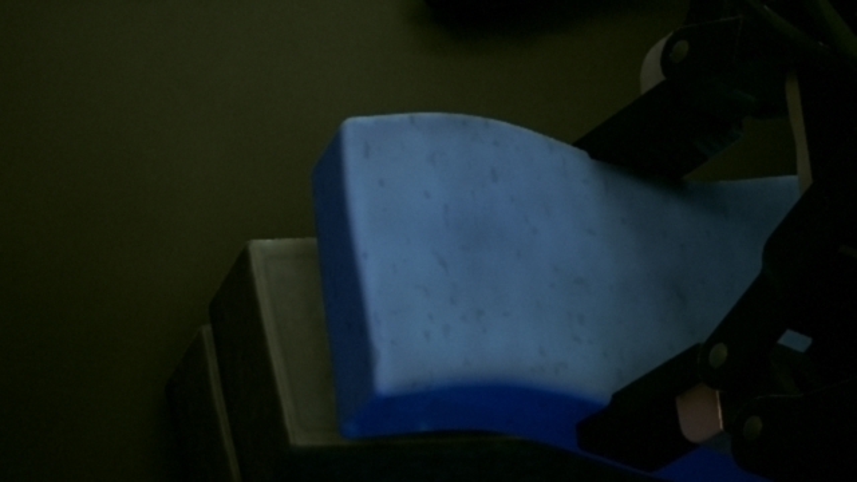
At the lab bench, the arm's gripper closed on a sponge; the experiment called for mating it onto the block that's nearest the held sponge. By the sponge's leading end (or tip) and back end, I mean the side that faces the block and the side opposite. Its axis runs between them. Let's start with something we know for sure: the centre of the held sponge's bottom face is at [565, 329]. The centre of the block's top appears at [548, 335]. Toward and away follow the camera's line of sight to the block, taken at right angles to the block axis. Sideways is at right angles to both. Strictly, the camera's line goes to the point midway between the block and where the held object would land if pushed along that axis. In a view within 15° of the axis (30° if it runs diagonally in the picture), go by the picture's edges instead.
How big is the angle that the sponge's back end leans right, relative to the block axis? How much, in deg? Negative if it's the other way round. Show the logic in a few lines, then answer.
Leading end at [565, 329]
20 mm back along its center line: [606, 281]
If it were straight, that would be at [601, 282]
The difference has a component of 3.5 px right
At about 4.92 px/mm, that's 3.5 / 4.92 = 0.7 mm
Its back end leans asin(0.7 / 20) = 2° that way, so its leading end points left
So: 2

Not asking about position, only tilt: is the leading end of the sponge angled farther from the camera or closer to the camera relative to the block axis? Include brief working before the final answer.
If it were straight, the sponge would be seen about 37° from end-on
It's seen about 39° from end-on
Its back end leans 39 - 37 = 2° farther from the camera, so its leading end points closer to the camera
So: Closer

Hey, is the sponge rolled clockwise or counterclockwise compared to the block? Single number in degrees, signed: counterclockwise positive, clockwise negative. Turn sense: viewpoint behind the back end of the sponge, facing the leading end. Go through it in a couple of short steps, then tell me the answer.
Across its leading end, its midline runs from [315, 291] to [799, 364]
Matched to the block, that would run from [321, 329] to [791, 328]
So it's rolled about 9° clockwise
So: -9

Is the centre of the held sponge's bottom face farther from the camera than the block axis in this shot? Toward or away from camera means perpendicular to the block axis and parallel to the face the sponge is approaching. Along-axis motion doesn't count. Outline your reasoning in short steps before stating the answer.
Leading end at [565, 329], block at [548, 335]
Gap along the axis ≈ 7.2 mm
Pushed straight on, it lands at [552, 345]
Its miss has a component of 5.6 px closer to the camera
Scale that way ≈ 3.79 px/mm
Offset = 5.6 / 3.79 = 1.5 mm
So: No

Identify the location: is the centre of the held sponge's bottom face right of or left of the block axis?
Right

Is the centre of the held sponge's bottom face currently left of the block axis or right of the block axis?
Right

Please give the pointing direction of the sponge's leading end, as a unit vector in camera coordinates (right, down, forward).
[-0.38, 0.50, 0.78]
